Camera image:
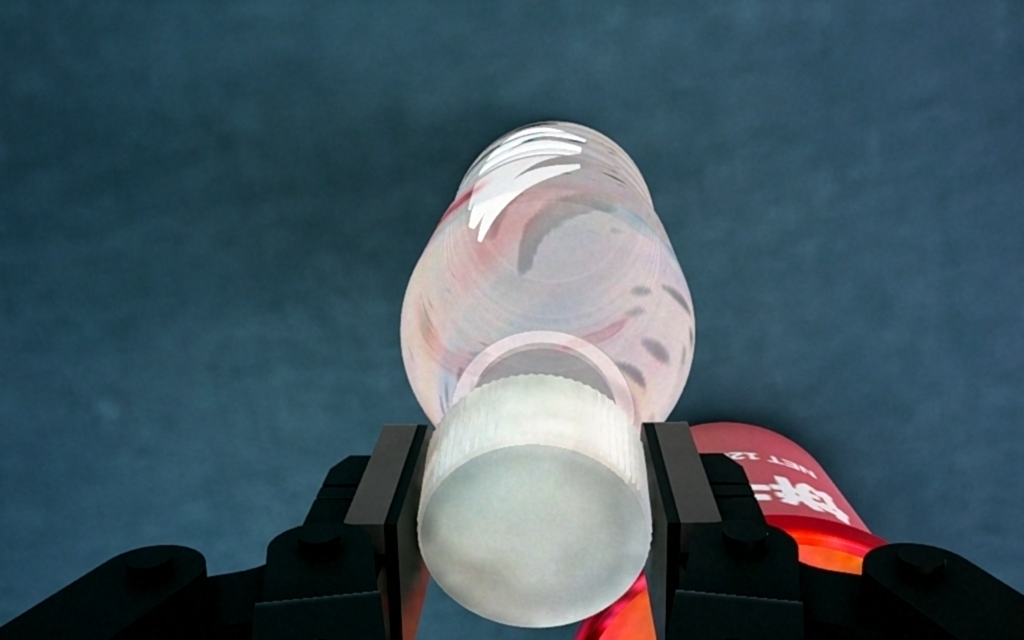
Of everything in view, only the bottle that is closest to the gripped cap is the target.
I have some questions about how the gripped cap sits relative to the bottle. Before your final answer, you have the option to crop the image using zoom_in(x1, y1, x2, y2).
zoom_in(360, 190, 810, 640)
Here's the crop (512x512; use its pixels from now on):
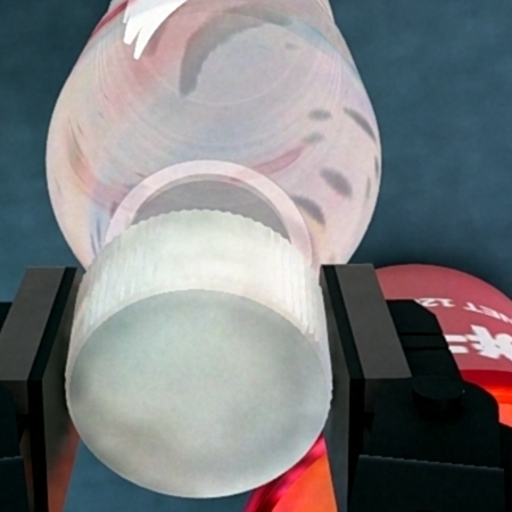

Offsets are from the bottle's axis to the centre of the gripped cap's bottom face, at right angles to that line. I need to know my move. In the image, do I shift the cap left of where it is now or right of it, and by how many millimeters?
Right of it, 0.6 mm

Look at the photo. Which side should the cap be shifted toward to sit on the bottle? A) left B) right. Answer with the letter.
B

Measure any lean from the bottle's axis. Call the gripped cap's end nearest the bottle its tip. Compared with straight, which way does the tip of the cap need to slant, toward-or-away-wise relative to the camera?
Away from the camera

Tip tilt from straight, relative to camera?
11° toward the camera.

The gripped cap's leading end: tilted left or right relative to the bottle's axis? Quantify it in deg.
1° left

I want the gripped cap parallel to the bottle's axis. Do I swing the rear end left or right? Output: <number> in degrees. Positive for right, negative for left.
-1

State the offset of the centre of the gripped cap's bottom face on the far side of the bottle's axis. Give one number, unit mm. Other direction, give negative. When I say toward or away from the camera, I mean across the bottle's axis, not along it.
-3.2

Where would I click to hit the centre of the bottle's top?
[207, 261]

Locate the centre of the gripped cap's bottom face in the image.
[199, 316]

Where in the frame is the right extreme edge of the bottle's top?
[312, 267]

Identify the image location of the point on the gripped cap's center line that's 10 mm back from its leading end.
[198, 361]

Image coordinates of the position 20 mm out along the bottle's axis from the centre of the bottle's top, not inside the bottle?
[204, 312]

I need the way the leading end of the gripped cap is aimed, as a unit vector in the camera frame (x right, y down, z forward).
[0.03, -0.45, 0.89]

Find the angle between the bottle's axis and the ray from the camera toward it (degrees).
21

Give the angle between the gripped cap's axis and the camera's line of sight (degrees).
34

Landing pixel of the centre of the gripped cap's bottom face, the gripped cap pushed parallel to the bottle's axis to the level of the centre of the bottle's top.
[204, 241]

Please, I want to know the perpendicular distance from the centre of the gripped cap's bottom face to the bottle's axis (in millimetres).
3.2
